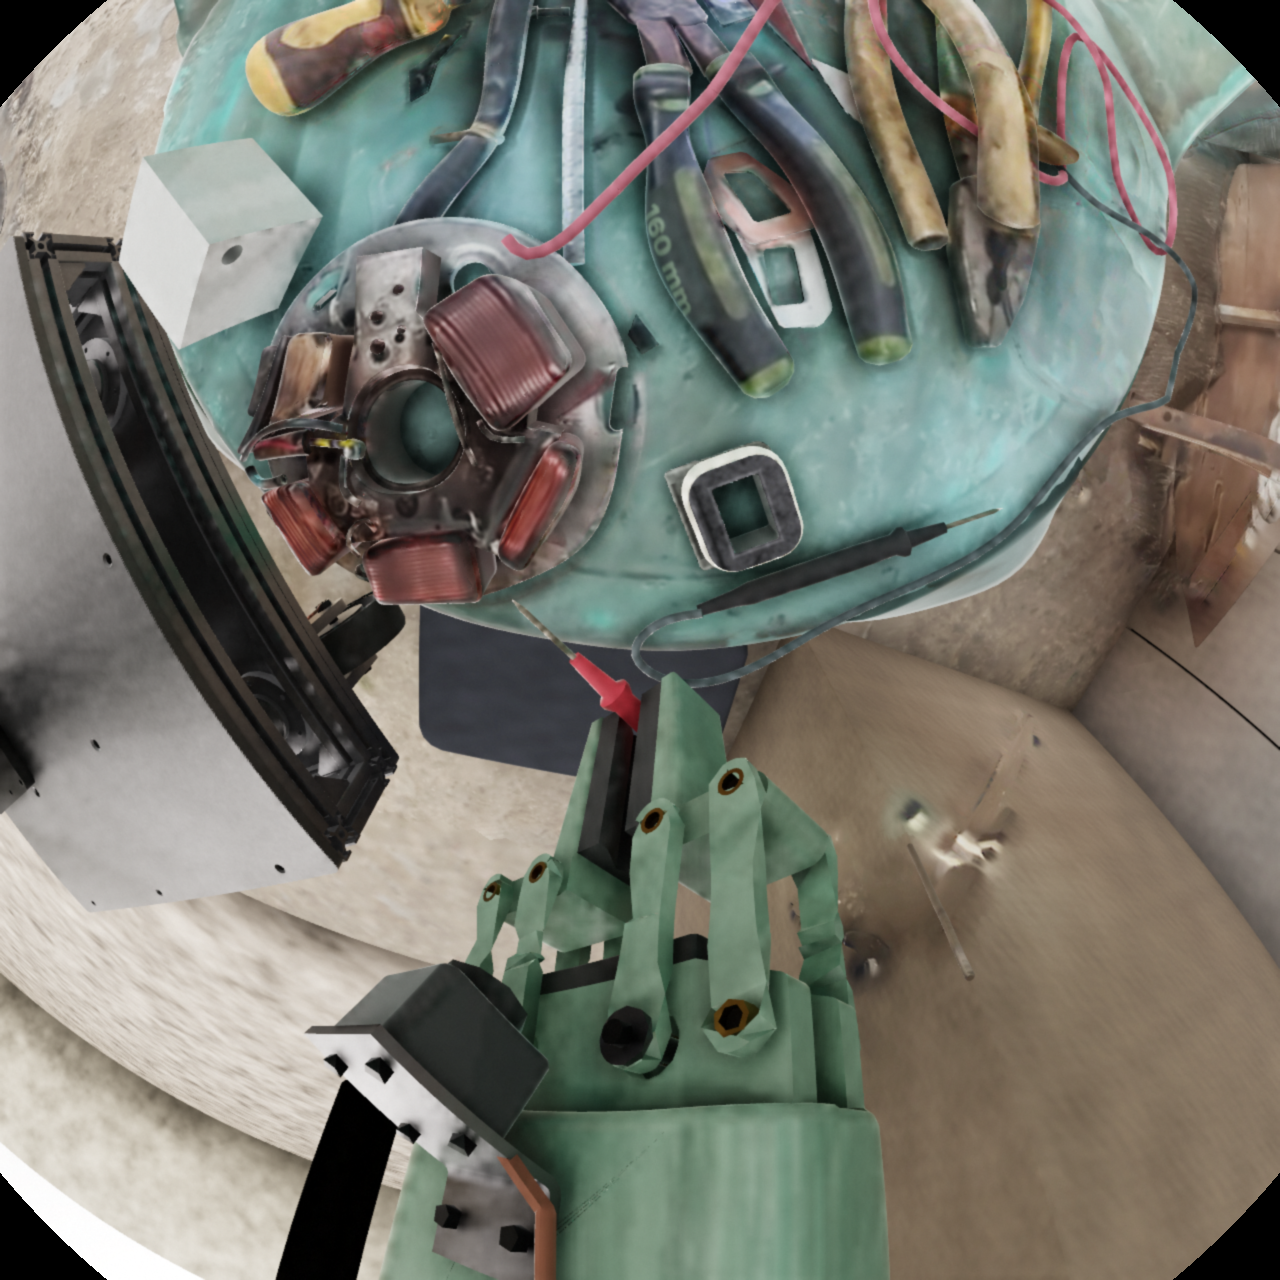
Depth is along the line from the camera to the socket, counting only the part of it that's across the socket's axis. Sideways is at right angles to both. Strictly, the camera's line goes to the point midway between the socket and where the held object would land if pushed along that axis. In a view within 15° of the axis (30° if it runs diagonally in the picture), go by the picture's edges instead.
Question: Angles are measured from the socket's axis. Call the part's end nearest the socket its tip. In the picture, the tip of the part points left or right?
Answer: left
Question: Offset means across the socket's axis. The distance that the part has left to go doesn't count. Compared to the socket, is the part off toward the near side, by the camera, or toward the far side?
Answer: Toward the far side, 6.8 mm.
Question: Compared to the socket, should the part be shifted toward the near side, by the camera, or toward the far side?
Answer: Toward the near side, 6.8 mm.
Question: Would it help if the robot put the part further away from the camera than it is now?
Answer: No
